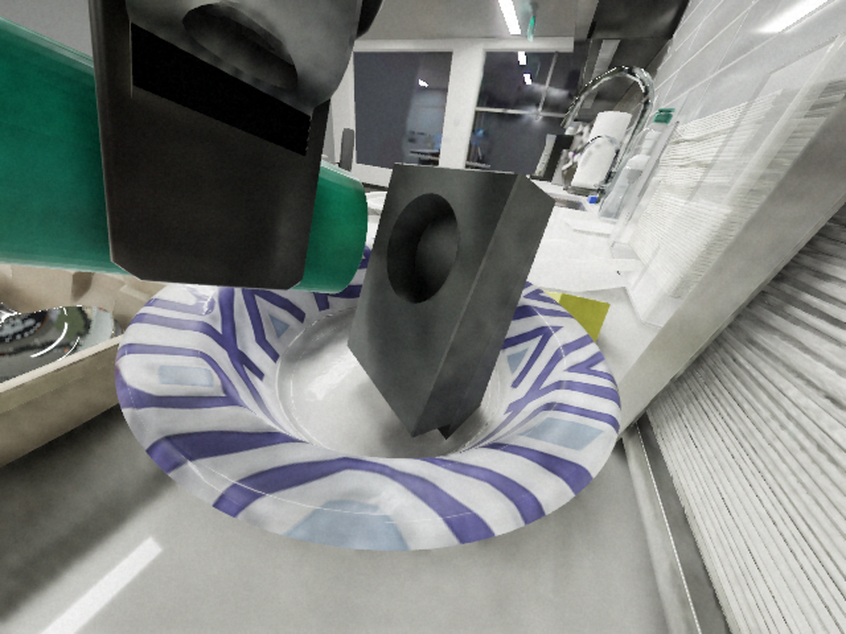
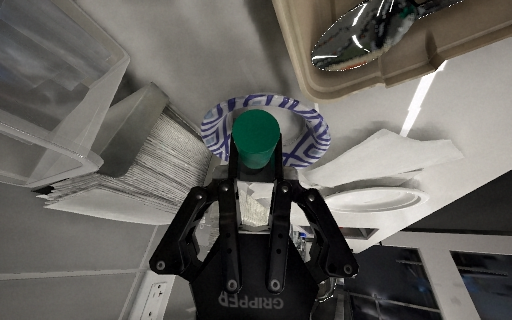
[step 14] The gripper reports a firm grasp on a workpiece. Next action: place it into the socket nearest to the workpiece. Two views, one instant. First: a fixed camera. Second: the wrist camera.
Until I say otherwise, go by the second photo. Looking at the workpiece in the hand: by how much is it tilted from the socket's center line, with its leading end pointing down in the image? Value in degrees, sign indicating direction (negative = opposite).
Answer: 0

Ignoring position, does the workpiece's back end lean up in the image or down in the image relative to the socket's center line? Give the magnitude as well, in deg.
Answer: 0 degrees

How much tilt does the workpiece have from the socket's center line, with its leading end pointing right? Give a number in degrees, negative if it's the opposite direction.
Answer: +1

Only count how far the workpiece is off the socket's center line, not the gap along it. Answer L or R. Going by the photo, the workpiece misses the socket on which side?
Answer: R

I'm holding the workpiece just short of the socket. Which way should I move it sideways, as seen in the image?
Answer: Left.

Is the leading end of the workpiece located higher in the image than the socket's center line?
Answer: yes
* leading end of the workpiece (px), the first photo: (339, 236)
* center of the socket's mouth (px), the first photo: (416, 249)
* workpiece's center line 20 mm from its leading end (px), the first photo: (245, 212)
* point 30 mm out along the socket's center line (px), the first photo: (314, 222)
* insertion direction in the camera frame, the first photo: [0.75, 0.03, 0.66]
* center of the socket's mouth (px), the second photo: (251, 160)
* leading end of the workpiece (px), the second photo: (255, 154)
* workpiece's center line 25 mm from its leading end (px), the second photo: (255, 146)
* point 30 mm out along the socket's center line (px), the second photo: (251, 154)
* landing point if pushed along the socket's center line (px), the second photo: (254, 159)
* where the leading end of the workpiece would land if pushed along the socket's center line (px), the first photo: (407, 253)

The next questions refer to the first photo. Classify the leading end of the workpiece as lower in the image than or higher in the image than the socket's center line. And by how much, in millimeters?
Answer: 2 mm lower
